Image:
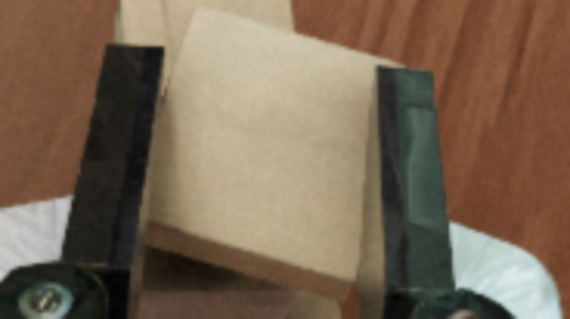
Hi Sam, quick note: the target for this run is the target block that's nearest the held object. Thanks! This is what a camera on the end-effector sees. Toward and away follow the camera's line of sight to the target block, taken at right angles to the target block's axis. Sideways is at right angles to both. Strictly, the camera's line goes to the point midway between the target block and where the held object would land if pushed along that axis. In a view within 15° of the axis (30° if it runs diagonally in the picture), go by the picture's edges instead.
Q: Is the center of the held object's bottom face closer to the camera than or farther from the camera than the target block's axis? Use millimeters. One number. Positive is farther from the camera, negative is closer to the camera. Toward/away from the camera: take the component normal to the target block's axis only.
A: +3.4
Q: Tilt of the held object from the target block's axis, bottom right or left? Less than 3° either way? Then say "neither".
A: right
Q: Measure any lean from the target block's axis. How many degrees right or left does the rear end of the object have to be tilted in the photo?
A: 4.3° right.
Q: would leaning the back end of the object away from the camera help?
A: yes
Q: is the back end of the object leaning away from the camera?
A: no
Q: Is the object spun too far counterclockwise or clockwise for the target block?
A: Clockwise
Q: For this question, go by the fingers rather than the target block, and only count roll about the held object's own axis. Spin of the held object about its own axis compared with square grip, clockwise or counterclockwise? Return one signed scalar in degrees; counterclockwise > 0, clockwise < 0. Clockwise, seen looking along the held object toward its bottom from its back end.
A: -11.9
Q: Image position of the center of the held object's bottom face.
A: (265, 166)
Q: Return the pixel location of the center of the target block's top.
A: (201, 175)
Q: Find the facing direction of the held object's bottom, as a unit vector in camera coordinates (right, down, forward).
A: [-0.11, 0.46, 0.88]
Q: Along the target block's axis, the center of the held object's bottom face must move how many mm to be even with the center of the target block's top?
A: 4.7 mm
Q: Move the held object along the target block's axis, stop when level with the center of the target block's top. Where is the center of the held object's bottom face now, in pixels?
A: (260, 176)
